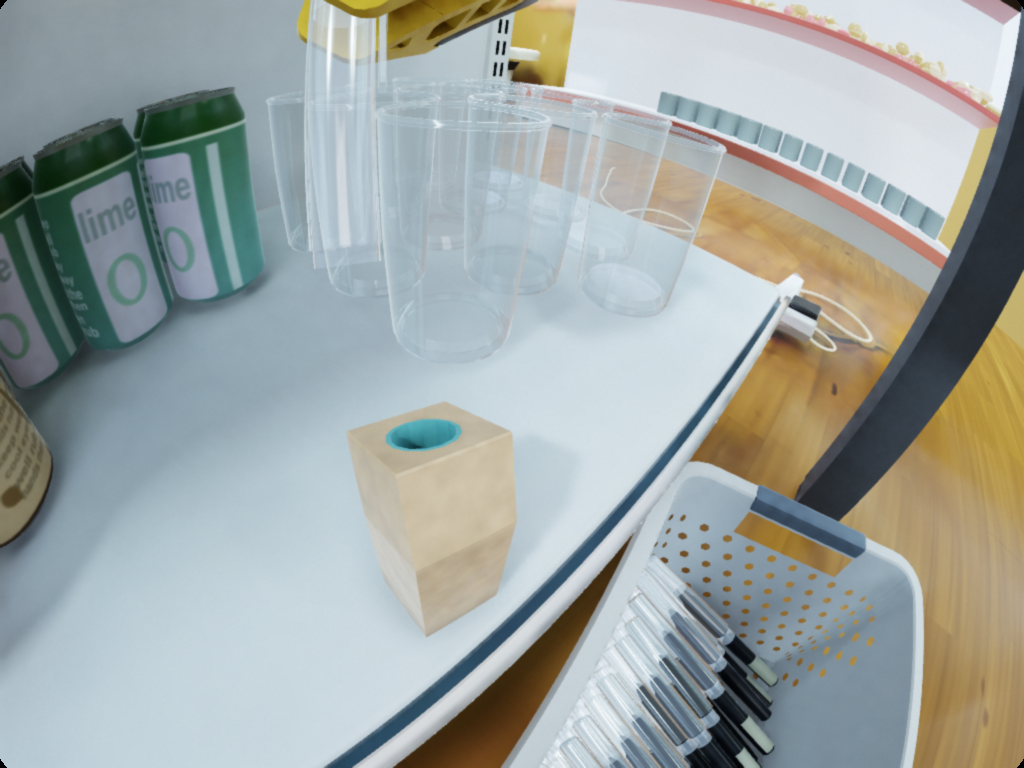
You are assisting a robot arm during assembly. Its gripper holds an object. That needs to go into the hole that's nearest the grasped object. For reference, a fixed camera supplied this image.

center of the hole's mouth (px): (423, 433)
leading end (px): (347, 264)
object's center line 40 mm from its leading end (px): (341, 37)

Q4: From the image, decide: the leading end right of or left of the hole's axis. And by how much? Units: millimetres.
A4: left, 10 mm

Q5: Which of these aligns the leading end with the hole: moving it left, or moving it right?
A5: right
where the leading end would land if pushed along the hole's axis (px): (372, 447)

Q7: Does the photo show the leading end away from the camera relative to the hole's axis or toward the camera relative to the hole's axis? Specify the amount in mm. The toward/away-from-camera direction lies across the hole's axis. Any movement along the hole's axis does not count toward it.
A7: toward, 3 mm

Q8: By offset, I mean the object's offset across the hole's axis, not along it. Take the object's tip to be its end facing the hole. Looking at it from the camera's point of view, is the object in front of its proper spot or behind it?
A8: front
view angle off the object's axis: 89°
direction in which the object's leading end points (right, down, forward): [0.04, 0.95, 0.31]
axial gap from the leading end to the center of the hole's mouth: 32 mm
